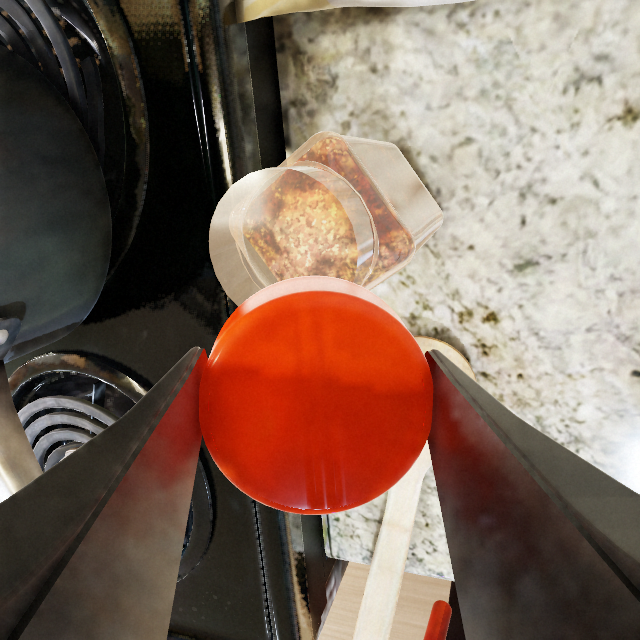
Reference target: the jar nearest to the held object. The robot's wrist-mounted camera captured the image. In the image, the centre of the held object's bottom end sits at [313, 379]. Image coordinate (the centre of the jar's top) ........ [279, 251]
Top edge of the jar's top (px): [277, 166]
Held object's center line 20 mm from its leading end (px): [318, 408]
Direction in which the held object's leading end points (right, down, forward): [-0.06, -0.22, 0.97]
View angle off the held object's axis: 20 degrees
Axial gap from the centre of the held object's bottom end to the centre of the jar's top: 26.3 mm
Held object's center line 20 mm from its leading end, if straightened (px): [284, 412]
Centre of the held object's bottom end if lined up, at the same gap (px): [239, 268]
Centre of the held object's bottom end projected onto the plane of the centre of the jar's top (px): [342, 347]
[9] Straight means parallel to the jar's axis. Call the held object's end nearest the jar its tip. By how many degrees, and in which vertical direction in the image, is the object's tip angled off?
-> 5° down
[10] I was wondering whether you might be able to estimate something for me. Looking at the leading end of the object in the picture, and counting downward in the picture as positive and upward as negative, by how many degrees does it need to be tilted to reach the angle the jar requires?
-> -5°
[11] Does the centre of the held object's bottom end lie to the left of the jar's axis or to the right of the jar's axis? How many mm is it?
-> Right, 21.4 mm
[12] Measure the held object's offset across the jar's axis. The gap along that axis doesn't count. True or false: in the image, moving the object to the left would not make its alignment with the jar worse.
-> True
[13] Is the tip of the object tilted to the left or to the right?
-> The tip is tilted to the left.
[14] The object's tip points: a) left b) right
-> a
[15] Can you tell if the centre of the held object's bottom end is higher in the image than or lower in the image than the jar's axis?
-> Lower
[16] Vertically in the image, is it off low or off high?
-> Low
